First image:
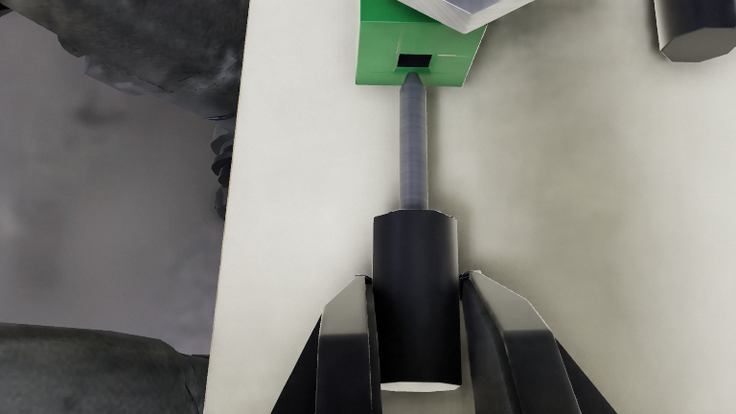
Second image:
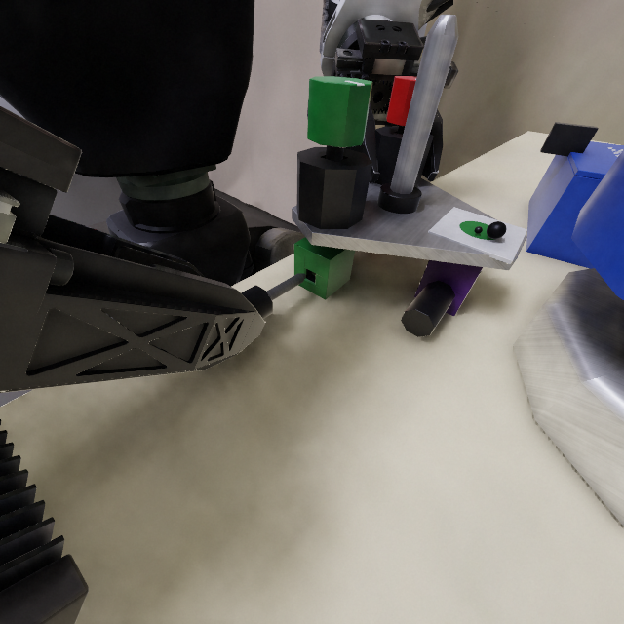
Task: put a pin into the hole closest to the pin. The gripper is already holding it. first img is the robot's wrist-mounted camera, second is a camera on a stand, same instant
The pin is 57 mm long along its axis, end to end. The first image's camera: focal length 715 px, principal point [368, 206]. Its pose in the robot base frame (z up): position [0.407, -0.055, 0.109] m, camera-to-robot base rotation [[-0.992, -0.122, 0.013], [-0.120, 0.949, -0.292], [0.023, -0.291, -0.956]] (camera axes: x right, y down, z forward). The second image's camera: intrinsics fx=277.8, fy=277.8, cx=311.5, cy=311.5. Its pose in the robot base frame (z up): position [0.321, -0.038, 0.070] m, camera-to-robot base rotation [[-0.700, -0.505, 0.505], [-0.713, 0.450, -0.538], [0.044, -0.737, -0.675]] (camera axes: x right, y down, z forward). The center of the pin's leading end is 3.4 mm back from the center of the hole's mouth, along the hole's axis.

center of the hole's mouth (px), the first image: [414, 62]
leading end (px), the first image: [412, 73]
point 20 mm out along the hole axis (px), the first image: [415, 161]
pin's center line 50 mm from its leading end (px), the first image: [414, 343]
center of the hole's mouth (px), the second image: [310, 276]
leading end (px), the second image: [305, 275]
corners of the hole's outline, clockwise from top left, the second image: [305, 269], [315, 273], [314, 283], [305, 279]
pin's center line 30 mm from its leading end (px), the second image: [260, 301]
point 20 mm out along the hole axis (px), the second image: [283, 295]
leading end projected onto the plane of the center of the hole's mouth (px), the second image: [309, 272]
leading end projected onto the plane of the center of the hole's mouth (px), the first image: [412, 56]
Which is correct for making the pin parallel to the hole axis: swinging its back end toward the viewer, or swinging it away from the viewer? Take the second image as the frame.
away
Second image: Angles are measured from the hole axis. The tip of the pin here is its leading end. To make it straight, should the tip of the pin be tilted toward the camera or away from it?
The tip should be tilted 3° toward the camera.
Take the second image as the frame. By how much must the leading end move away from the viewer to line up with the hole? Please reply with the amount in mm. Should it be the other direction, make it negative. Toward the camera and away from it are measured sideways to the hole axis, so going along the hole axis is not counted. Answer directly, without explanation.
1.5
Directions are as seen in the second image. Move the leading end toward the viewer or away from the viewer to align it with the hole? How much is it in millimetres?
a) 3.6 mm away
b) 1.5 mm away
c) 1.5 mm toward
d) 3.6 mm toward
b
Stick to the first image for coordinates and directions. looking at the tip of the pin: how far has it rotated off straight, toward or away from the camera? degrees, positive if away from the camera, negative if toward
+4°
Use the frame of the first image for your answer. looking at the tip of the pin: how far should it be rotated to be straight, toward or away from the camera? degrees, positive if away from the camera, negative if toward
-4°
